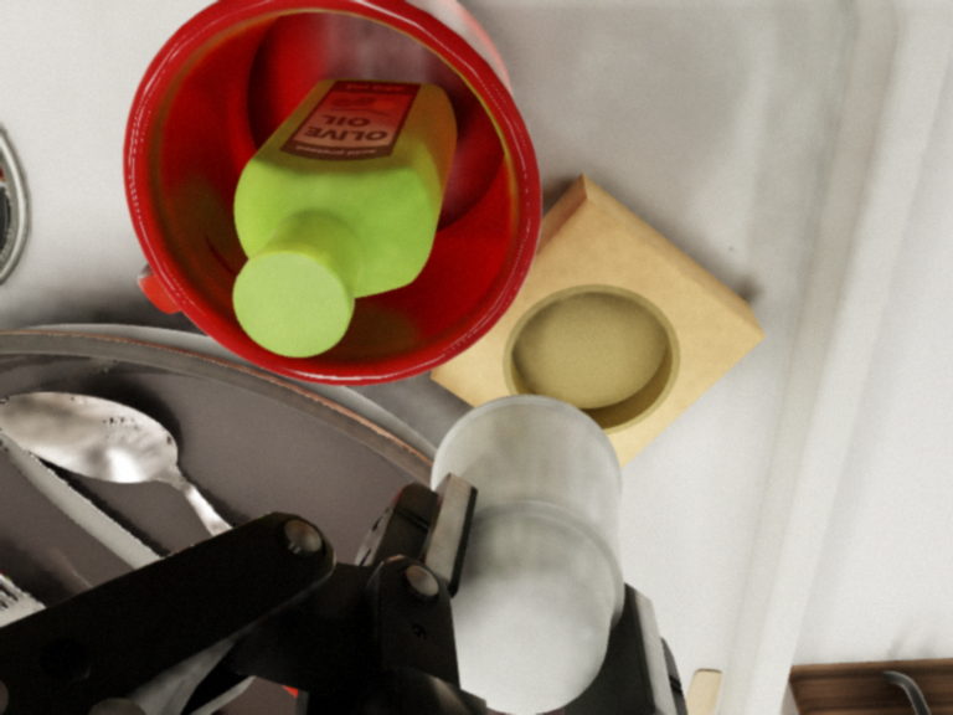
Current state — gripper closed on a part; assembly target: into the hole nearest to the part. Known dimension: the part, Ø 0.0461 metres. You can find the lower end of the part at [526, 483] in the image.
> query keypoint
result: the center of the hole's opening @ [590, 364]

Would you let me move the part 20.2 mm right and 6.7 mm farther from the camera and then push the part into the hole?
Not yet. Tilt the part's rear end 15° farther from the camera, pivoting on its leading end. Then make that move, and guide it straight in.

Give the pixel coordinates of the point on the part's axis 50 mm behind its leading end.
[522, 591]

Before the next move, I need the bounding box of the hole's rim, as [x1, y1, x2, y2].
[510, 292, 672, 430]

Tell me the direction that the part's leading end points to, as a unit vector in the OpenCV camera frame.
[0.07, -0.26, 0.96]

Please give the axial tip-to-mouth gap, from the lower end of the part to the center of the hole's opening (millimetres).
65.2 mm

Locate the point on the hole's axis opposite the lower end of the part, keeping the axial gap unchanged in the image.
[610, 499]

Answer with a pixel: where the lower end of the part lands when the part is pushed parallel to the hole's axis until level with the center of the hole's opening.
[524, 351]
